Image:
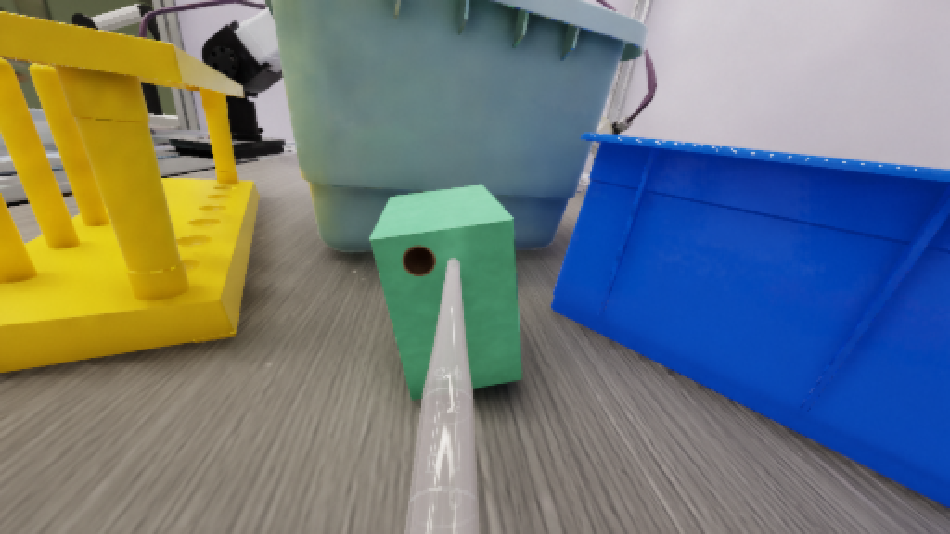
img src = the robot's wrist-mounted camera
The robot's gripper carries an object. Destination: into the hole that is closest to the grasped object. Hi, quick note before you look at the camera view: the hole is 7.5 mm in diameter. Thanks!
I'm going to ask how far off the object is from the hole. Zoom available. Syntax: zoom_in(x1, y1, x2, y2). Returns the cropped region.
zoom_in(340, 180, 530, 370)
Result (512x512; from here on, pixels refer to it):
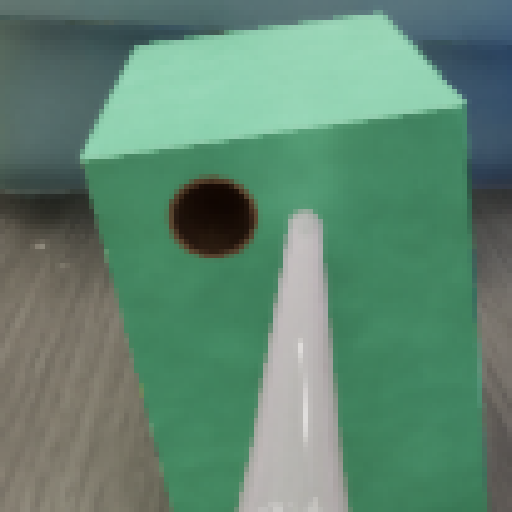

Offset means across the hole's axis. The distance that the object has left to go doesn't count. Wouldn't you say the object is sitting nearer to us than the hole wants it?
No

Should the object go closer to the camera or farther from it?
Closer

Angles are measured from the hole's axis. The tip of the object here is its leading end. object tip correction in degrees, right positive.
-6

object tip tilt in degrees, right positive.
6

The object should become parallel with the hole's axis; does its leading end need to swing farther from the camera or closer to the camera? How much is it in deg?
3 degrees farther

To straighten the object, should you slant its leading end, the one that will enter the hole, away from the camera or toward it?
away
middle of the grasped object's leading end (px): (305,224)
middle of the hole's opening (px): (213,218)
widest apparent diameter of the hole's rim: 79 px
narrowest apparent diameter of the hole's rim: 71 px
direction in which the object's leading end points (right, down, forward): [-0.04, -0.46, 0.89]
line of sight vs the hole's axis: 23 degrees
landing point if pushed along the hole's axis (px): (304,220)
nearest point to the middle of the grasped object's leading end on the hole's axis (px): (213,221)
